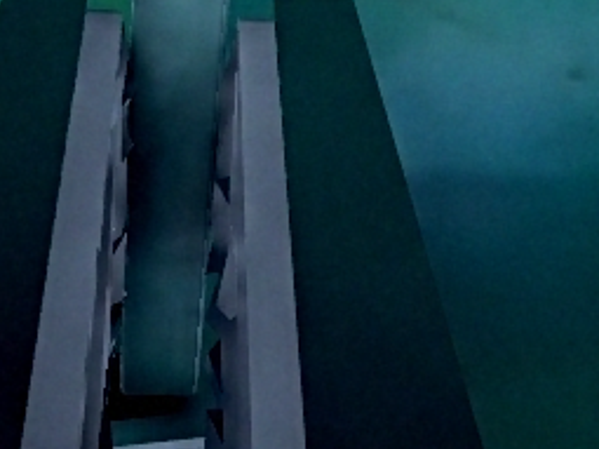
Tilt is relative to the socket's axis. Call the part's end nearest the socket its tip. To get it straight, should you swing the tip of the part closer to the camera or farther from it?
closer
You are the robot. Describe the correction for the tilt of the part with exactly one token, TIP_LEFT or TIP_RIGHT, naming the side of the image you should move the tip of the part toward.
TIP_RIGHT
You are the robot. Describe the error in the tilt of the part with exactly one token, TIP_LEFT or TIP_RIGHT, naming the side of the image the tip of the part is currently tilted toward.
TIP_LEFT
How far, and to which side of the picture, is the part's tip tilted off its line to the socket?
8° to the left
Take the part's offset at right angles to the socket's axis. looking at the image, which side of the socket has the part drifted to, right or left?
right
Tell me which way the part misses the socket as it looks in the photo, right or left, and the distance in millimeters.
Right, 1.9 millimeters
